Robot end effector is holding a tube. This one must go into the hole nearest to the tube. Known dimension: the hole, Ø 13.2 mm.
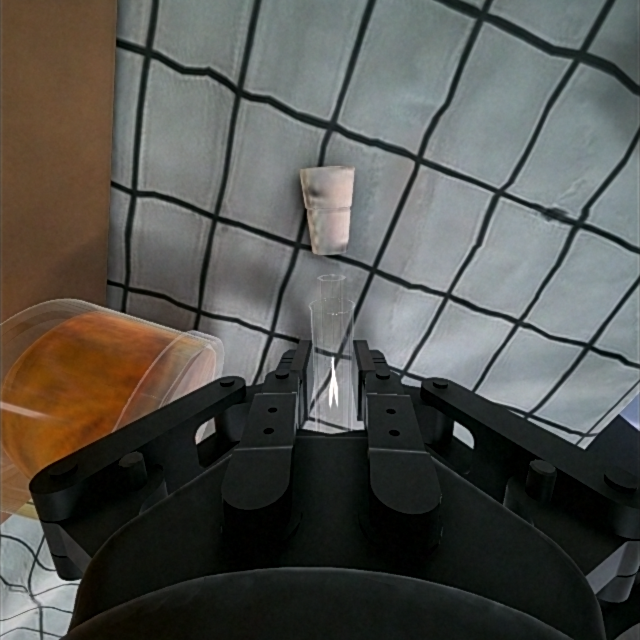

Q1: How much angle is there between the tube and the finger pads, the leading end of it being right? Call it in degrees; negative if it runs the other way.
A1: -1

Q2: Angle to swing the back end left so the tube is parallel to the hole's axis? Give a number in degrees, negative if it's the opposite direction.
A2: -1

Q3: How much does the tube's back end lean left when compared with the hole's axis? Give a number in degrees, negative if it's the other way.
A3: 1

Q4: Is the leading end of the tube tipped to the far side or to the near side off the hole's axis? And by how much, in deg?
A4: 1° to the far side

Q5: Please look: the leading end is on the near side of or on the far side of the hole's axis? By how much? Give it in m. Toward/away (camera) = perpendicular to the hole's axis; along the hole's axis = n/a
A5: Can't tell exactly from this view: somewhere between 0.0040 m to the near side and 0.0060 m to the far side. A closer look or another angle would help.
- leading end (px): (331, 277)
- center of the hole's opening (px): (330, 251)
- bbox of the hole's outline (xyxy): [314, 248, 345, 254]
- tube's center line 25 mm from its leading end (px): (332, 330)
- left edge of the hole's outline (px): (314, 252)
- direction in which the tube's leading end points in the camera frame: [-0.03, -0.93, -0.36]
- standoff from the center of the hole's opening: 0.0113 m
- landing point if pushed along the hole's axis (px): (330, 251)
